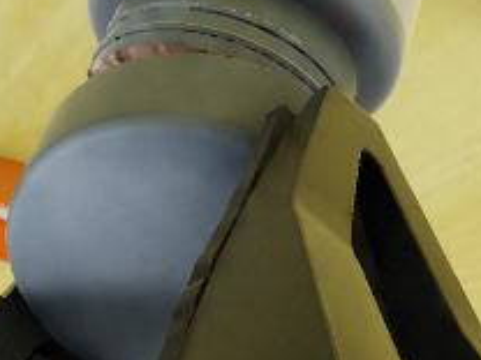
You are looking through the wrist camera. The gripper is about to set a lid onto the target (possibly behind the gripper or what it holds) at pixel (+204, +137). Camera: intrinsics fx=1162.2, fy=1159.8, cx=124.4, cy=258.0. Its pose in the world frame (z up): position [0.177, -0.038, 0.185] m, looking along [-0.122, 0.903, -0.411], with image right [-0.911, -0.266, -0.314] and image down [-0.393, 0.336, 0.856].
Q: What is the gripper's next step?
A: Tilt the lid's tail end 23.8° away from the viewer, pivoting on its leading end. Move the lid 2.8 mm to the left. Then guide it straight on.

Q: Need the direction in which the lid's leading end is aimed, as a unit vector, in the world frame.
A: [-0.05, 0.40, -0.92]

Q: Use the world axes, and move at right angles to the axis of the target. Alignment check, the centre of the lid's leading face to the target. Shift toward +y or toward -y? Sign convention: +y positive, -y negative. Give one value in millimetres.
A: 0.8

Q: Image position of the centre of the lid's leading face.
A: [201, 204]

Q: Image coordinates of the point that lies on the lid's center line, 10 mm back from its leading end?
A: [188, 247]

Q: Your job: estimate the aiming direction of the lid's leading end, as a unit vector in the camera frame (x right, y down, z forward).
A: [0.23, -0.63, 0.74]

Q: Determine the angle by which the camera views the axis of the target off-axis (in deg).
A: 58.8

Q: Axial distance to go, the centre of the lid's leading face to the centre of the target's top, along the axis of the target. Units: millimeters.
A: 11.2 mm

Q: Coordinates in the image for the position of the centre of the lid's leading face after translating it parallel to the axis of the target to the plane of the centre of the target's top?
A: [222, 142]
